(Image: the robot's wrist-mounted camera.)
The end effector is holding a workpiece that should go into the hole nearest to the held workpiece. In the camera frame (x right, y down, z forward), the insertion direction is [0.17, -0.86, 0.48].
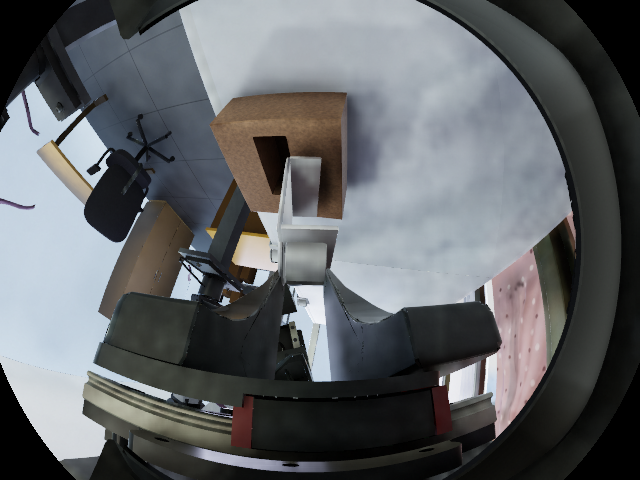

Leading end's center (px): (303, 188)
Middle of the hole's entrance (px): (278, 169)
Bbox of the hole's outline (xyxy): [252, 135, 299, 196]
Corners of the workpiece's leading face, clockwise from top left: (286, 155), (321, 156), (316, 215), (289, 214)
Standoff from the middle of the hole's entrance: 8.3 mm
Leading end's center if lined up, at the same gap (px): (274, 176)
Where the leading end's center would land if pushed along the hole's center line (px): (305, 180)
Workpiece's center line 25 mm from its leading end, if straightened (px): (295, 215)

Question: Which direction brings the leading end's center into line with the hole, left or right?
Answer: Left

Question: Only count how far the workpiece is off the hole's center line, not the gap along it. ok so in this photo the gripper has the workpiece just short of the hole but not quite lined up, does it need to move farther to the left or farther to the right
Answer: farther to the left

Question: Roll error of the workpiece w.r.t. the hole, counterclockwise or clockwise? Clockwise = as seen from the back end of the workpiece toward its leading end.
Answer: Clockwise

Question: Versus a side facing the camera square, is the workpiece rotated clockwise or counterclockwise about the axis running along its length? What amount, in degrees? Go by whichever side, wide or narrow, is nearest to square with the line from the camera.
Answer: Counterclockwise, 2°

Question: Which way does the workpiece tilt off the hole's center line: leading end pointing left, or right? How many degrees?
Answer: Left, 8°

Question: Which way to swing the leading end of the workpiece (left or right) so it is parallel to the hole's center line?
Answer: Right

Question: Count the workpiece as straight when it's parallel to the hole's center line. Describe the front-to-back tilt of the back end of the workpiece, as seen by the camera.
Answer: Leaning toward the camera

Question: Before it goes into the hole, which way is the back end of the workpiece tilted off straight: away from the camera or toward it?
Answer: The back end is tilted 8° toward the camera.
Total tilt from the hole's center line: 11°
